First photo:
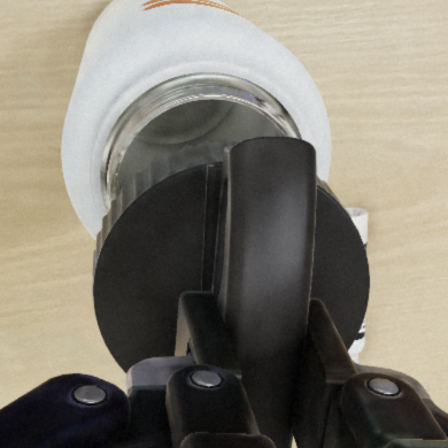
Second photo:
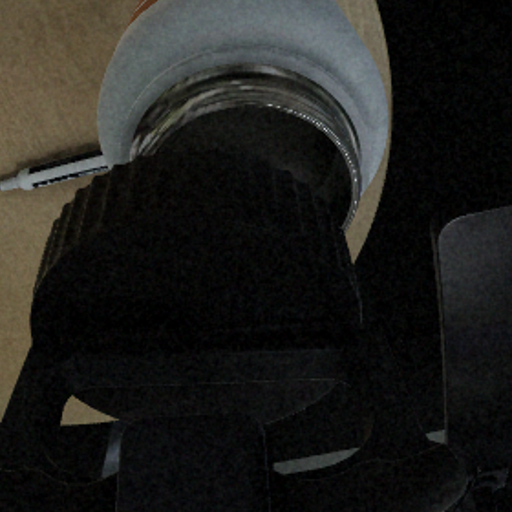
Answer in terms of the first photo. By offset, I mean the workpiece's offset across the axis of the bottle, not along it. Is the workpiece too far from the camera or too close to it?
Too far from the camera, by 12 mm.

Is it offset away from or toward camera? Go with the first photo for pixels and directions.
Away

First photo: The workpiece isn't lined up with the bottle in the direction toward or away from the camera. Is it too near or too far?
Too far
